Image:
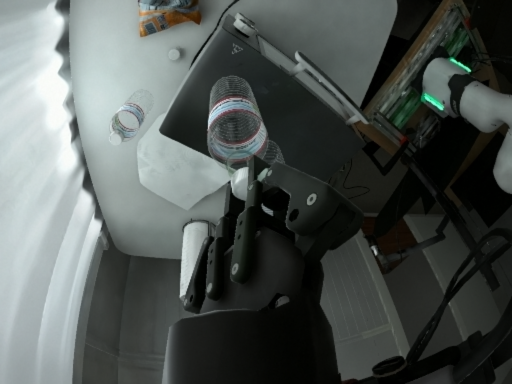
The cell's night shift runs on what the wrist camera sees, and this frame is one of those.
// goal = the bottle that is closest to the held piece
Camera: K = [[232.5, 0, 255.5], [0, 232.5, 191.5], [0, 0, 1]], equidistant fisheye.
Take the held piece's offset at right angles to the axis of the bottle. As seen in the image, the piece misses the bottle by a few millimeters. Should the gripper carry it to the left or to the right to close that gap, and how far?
To the left, 4 mm
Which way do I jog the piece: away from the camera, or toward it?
away
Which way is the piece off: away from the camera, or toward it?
toward
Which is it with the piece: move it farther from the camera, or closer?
Move it farther from the camera, 2 mm.
